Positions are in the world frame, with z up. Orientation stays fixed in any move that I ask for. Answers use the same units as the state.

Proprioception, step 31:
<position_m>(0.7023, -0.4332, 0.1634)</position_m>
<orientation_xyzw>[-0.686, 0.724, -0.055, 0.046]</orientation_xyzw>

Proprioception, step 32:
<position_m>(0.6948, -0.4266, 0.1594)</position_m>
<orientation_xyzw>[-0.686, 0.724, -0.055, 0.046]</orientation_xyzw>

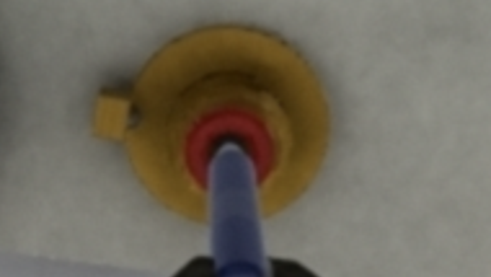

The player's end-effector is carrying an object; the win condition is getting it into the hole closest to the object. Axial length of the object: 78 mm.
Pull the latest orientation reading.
[-0.686, 0.724, -0.055, 0.046]
